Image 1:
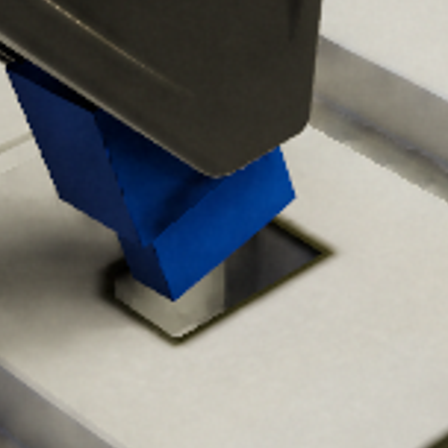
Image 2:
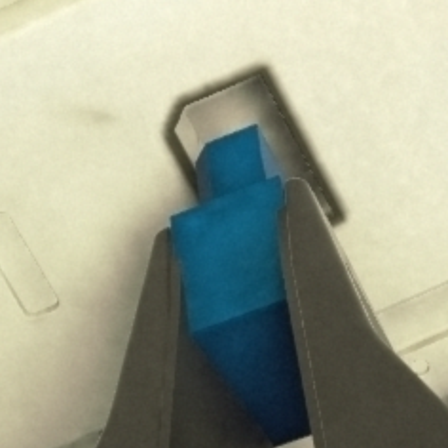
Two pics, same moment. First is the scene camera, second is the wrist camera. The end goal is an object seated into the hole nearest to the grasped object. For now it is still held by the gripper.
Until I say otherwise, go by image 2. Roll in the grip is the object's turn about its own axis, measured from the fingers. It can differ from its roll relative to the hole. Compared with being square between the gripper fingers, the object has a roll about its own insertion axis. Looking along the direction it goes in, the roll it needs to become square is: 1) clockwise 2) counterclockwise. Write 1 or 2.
2
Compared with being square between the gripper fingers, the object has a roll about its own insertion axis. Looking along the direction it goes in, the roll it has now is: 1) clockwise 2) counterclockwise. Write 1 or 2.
1
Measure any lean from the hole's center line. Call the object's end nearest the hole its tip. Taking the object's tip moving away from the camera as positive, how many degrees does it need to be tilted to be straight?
16°
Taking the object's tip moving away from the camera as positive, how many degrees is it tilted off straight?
-16°
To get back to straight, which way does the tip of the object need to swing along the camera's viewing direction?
Away from the camera
